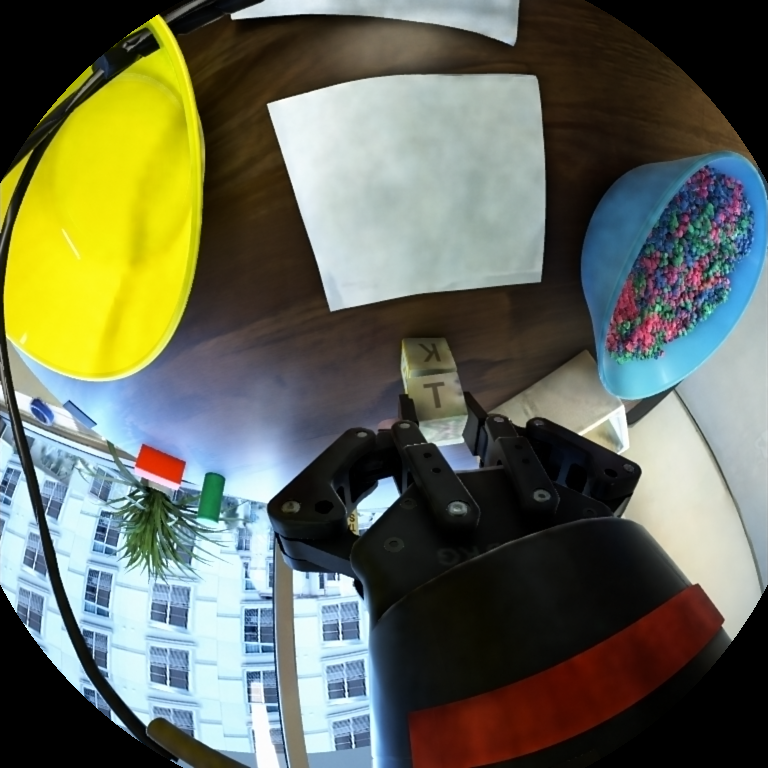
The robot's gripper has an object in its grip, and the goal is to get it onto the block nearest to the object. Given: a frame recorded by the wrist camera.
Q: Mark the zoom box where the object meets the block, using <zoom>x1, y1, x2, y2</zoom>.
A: <zoom>370, 370, 500, 500</zoom>
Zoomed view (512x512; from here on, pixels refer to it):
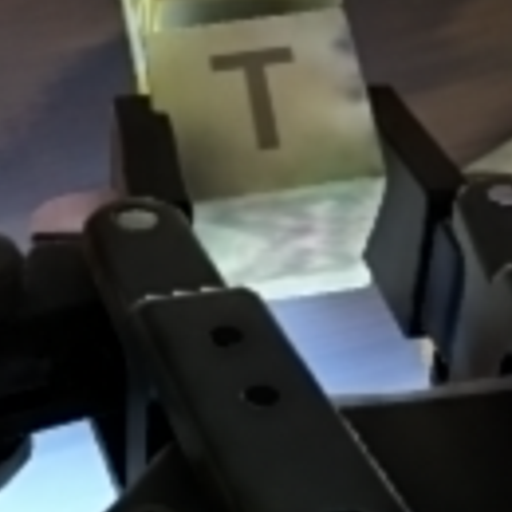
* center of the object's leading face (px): [245, 82]
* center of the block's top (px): [241, 60]
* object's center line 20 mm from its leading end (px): [264, 188]
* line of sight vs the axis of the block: 50 degrees
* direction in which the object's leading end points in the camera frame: [-0.04, -0.75, 0.66]
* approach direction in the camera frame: [-0.09, -0.74, 0.66]
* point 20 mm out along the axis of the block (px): [266, 161]
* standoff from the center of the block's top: 5.8 mm
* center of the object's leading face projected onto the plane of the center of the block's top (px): [238, 54]
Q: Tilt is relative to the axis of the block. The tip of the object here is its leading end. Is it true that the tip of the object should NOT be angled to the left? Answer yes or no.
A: no
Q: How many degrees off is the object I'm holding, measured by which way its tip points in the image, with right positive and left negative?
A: 3°
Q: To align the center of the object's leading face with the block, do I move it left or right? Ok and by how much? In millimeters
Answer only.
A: right, 0.3 mm
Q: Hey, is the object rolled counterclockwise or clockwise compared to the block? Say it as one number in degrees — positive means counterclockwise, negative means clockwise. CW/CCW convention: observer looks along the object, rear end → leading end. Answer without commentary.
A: +9
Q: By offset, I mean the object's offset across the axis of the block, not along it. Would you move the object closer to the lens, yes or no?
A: No
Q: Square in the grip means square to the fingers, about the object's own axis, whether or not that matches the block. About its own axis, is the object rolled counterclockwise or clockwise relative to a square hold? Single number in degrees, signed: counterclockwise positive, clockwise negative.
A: +8
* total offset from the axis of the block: 1.6 mm
